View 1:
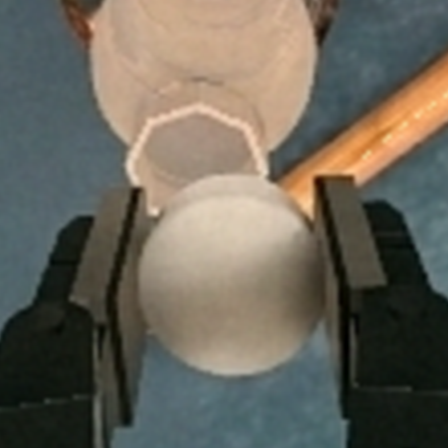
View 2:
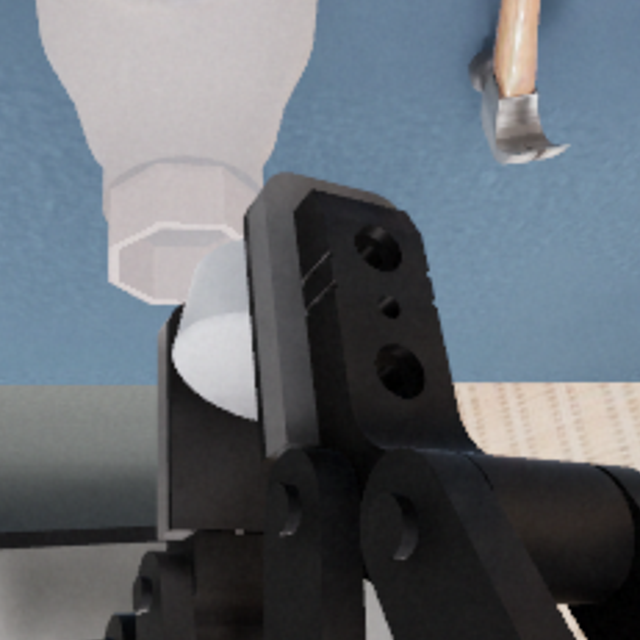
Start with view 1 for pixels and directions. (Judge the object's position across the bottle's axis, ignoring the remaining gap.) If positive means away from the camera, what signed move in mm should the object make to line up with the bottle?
-14.2 mm
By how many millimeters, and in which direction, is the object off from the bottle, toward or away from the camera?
14.2 mm away from the camera
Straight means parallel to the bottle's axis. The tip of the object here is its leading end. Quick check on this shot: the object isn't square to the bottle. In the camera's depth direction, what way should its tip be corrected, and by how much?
Toward the camera, 15°
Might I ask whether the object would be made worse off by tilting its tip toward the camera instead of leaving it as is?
No
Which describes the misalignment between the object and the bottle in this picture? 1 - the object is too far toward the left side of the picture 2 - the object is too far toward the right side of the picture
2
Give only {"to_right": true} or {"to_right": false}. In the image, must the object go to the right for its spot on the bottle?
{"to_right": false}
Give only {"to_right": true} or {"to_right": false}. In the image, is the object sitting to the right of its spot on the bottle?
{"to_right": true}
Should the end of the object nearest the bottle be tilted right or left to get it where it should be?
left
